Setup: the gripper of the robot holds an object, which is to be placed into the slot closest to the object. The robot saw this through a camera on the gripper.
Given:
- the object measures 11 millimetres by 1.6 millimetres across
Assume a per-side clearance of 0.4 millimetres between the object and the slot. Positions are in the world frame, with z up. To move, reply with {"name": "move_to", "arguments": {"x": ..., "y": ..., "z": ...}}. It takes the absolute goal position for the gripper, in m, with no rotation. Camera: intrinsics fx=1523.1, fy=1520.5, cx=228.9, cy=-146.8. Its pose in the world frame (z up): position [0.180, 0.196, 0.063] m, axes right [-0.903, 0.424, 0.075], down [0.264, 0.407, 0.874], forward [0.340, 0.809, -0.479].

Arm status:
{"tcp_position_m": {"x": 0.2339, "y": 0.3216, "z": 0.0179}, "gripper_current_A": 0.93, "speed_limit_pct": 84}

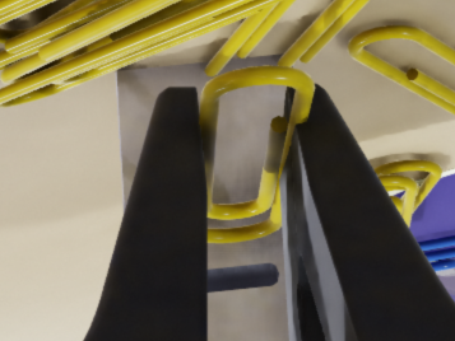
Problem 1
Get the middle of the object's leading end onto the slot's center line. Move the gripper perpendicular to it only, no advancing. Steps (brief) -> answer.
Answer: Now at {"x": 0.2339, "y": 0.3216, "z": 0.0179}
Move by {"x": 0.0010, "y": -0.0004, "z": 0.0042}
x: 0.2339 + 0.0010 = 0.2349
y: 0.3216 - 0.0004 = 0.3212
z: 0.0179 + 0.0042 = 0.0221
Answer: {"name": "move_to", "arguments": {"x": 0.2349, "y": 0.3212, "z": 0.0221}}
